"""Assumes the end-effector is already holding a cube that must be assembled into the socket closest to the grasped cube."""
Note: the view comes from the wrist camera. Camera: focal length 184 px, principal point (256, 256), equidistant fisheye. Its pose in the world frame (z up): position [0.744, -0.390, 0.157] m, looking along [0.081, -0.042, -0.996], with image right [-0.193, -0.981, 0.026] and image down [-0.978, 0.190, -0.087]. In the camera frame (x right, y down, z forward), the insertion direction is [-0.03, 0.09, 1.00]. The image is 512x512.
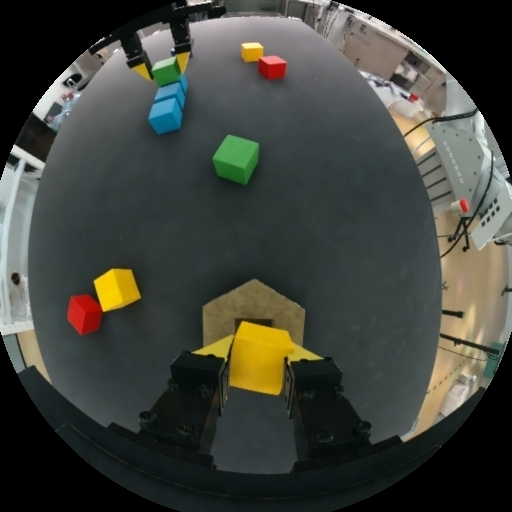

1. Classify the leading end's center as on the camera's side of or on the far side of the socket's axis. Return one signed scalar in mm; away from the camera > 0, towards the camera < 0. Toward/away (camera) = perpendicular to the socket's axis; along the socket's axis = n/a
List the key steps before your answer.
Leading end at (259, 346), socket at (253, 337)
Gap along the axis ≈ 18.7 mm
Pushed straight in, it lands at (258, 337)
Its miss has a component of 0.3 px towards the camera
Scale that way ≈ 1.22 px/mm
Offset = 0.3 / 1.22 = 0.2 mm
So: -0.2
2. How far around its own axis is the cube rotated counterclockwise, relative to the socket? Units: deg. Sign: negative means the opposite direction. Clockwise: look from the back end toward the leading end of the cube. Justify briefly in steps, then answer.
Across its leading end, its midline runs from (236, 341) to (281, 351)
Matched to the socket, that would run from (236, 345) to (282, 347)
So it's rolled about 11° clockwise
So: -11
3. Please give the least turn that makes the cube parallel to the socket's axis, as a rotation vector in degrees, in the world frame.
[4, -1, 0]
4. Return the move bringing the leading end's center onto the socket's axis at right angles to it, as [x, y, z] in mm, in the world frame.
[0.2, 3.8, 0.0]
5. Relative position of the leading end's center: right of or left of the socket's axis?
right
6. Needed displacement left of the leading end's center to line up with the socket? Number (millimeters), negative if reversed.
+3.8
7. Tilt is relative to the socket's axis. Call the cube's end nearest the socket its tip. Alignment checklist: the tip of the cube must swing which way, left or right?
left
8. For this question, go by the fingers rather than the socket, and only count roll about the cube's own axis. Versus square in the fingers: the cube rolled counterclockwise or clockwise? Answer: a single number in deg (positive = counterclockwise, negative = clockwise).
-11
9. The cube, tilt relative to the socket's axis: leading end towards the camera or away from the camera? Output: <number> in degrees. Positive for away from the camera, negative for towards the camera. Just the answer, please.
+1
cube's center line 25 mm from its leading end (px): (258, 364)
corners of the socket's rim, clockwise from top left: (232, 317), (274, 318), (272, 356), (232, 355)
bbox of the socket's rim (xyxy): [232, 317, 274, 356]
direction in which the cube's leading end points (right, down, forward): [0.04, 0.10, 0.99]
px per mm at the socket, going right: 1.3
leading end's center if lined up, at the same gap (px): (253, 347)
